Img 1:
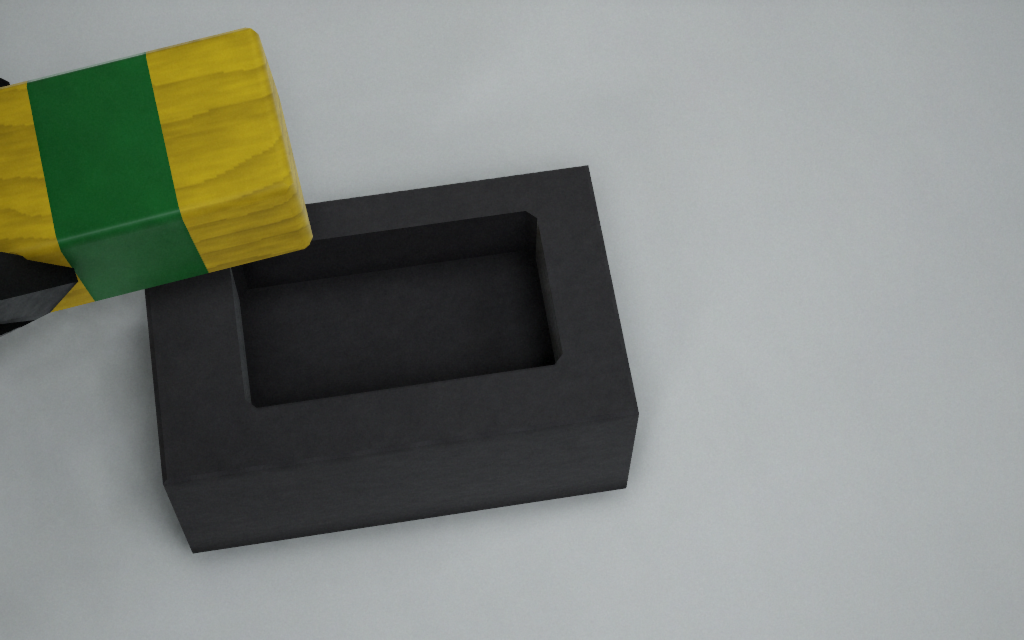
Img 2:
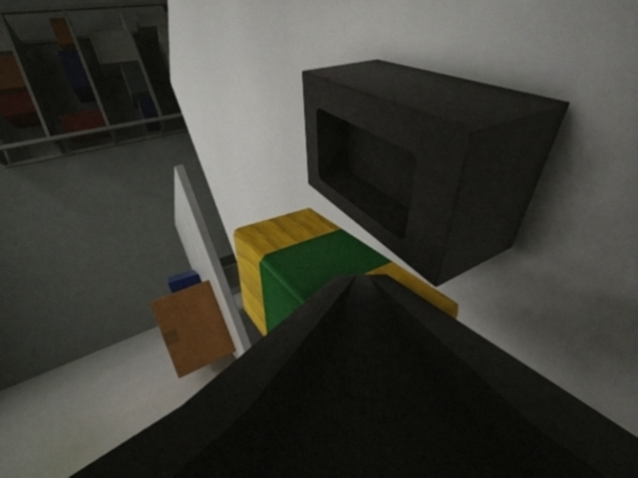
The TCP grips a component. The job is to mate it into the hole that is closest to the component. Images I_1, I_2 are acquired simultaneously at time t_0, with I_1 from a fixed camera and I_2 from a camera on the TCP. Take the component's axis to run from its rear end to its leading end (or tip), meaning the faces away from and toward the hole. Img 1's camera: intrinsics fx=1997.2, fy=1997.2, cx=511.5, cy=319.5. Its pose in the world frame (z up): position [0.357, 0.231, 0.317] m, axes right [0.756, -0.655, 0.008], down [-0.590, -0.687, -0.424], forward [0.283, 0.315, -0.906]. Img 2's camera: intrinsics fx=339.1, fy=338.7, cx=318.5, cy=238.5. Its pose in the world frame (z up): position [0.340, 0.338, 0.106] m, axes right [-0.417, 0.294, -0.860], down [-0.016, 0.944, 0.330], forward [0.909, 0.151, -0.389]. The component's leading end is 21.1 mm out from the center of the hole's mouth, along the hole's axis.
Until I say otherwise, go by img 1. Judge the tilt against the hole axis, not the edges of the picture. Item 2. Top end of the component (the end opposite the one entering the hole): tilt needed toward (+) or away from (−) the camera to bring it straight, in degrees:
-5°
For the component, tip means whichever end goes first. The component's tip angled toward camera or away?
away
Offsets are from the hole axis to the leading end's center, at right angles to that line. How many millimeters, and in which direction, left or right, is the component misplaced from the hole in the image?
32.9 mm, left
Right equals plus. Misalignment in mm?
-32.9 mm
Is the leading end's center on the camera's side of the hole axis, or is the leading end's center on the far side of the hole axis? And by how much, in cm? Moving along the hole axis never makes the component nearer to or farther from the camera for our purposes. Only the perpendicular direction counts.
far side, 1.33 cm
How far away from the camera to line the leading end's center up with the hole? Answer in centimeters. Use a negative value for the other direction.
-1.33
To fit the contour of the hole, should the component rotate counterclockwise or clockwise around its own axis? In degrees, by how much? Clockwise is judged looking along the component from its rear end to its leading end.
clockwise, 5°
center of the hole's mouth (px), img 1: [394, 307]
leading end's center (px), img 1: [137, 209]
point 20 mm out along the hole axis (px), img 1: [387, 245]
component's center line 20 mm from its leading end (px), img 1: [105, 151]
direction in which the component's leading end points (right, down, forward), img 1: [0.03, 0.33, 0.94]
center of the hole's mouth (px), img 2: [356, 169]
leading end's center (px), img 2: [366, 288]
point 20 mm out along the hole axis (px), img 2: [298, 187]
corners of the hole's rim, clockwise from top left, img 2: [316, 107], [417, 155], [404, 242], [318, 178]
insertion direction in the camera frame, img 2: [0.86, -0.33, 0.39]
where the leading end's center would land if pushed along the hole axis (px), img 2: [433, 256]
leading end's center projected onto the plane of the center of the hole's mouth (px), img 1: [159, 276]
